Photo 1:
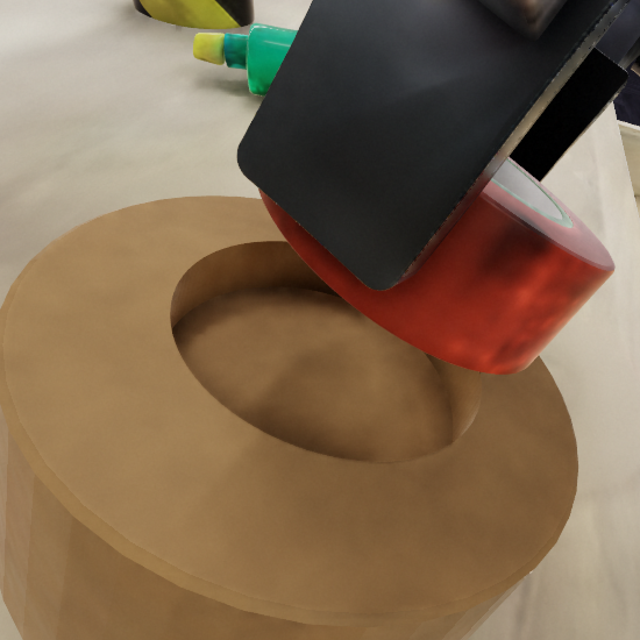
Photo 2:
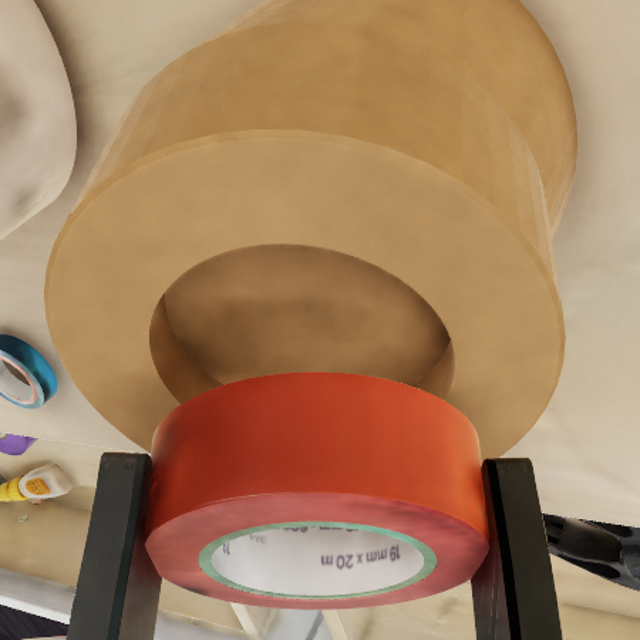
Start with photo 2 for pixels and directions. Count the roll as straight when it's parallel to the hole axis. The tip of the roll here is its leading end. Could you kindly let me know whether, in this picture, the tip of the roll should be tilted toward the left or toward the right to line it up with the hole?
The tip should be tilted toward the right.

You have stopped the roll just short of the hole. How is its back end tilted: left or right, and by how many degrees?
Right, 7°

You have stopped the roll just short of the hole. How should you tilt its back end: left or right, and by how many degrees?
Left, 7°

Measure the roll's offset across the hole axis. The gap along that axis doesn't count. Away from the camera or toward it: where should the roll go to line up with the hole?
Toward it

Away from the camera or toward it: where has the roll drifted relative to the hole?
Away from it

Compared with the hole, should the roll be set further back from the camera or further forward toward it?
Further forward

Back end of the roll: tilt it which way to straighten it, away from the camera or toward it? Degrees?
Toward the camera, 10°

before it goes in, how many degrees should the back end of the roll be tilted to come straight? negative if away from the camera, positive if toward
+10°

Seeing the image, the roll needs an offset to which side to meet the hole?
The left

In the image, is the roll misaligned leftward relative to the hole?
No
